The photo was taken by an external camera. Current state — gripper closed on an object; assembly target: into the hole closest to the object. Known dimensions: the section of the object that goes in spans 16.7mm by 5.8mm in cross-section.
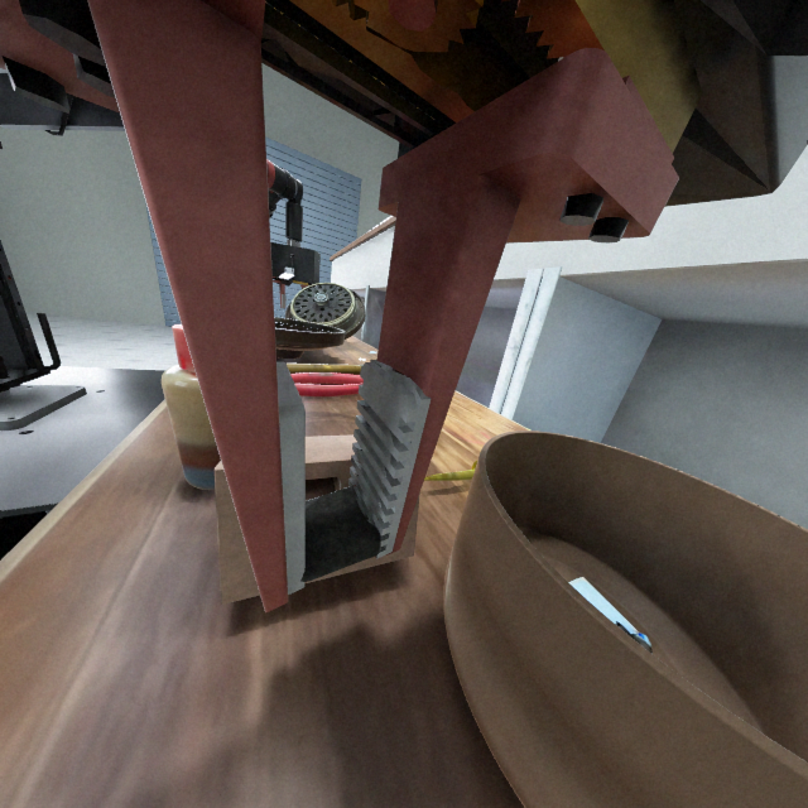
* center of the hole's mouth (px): (312, 488)
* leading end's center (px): (323, 499)
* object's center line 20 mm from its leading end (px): (341, 557)
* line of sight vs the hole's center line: 28.5°
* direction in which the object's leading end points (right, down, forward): [-0.46, -0.26, 0.85]
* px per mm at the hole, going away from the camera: 2.9
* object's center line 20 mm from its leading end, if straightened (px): (330, 553)
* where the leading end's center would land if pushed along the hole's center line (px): (321, 480)
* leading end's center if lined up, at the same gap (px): (313, 508)

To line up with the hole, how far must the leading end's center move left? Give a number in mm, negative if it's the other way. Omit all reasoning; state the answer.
2.7

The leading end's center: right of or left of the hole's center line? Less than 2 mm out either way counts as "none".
right

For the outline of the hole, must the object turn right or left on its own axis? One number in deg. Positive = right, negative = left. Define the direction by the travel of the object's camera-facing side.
3.9

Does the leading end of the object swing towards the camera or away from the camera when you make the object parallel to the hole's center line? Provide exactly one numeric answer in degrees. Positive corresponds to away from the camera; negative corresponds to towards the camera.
5.5

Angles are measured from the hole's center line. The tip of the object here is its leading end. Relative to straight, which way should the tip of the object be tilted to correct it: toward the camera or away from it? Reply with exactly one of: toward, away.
away

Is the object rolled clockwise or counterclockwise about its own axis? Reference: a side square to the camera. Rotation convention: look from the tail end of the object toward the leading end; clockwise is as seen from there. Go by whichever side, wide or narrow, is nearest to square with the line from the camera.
clockwise

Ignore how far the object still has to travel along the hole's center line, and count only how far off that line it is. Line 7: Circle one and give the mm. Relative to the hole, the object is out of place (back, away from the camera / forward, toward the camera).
Forward, toward the camera, 2.2 mm

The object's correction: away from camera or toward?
Away from the camera.

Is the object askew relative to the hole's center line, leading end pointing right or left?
left
